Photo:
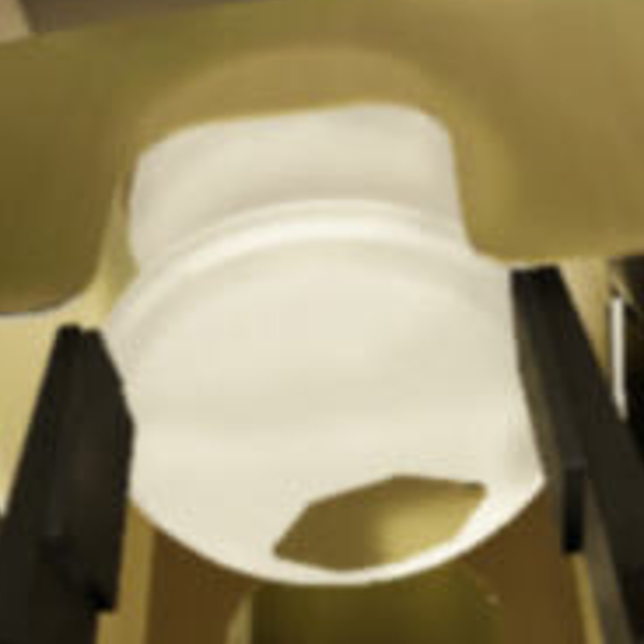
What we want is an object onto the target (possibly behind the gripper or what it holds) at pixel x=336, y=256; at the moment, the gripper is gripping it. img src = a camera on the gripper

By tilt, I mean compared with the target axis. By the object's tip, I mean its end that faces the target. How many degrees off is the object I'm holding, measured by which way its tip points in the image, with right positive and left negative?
-2°
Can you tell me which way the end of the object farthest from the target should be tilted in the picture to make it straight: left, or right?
Left
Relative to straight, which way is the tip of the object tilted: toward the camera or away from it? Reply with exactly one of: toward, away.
away
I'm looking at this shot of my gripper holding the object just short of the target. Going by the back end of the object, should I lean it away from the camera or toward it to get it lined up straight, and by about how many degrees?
Away from the camera, 11°
